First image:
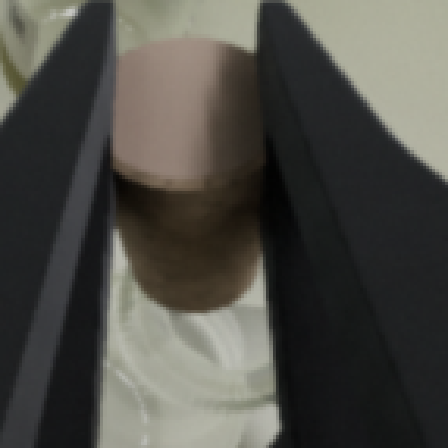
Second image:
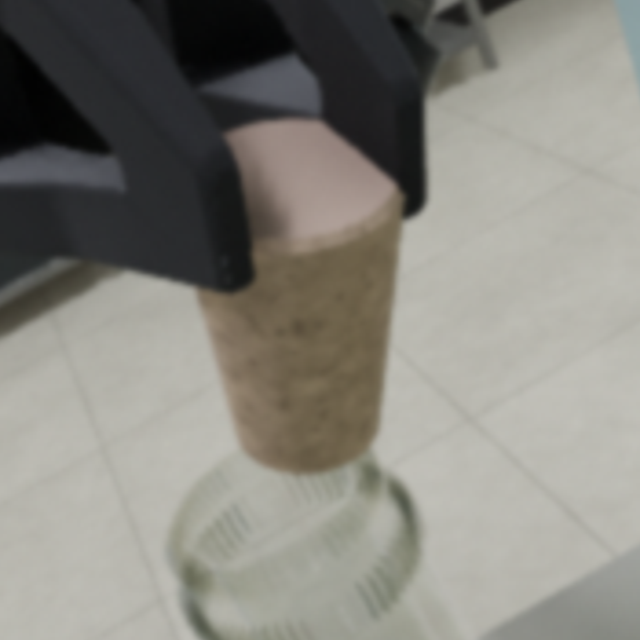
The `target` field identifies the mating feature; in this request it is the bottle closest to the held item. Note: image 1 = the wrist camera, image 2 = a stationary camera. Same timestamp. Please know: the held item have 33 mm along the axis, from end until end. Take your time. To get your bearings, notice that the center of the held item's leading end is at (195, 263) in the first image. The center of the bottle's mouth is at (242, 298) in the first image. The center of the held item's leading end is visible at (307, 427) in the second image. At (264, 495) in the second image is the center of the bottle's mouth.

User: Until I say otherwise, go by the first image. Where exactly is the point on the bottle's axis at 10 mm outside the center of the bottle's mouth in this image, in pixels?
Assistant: (260, 283)
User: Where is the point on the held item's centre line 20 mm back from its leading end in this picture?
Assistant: (190, 176)
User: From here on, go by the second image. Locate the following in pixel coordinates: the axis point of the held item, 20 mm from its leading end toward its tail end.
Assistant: (296, 288)
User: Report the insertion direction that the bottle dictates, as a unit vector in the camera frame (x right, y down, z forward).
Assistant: [0.38, 0.75, 0.54]
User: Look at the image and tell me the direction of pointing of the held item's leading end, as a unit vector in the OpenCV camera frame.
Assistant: [0.03, 0.70, 0.71]
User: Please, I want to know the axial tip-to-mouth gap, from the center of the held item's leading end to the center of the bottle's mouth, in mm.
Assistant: 6.5
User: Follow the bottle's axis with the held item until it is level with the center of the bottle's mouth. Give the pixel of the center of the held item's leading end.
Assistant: (329, 469)
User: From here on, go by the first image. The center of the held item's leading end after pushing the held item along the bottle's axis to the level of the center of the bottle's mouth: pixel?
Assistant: (186, 274)
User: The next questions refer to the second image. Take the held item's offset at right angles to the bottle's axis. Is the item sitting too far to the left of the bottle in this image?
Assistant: No
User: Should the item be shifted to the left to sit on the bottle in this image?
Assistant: Yes
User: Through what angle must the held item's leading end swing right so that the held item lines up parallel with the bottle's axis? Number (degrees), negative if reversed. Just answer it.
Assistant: 15.8
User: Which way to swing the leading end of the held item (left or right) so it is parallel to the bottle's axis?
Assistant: right
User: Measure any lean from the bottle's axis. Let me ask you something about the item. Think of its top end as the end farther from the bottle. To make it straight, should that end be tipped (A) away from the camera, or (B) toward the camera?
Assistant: A
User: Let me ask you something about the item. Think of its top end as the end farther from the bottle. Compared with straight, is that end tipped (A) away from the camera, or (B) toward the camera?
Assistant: B
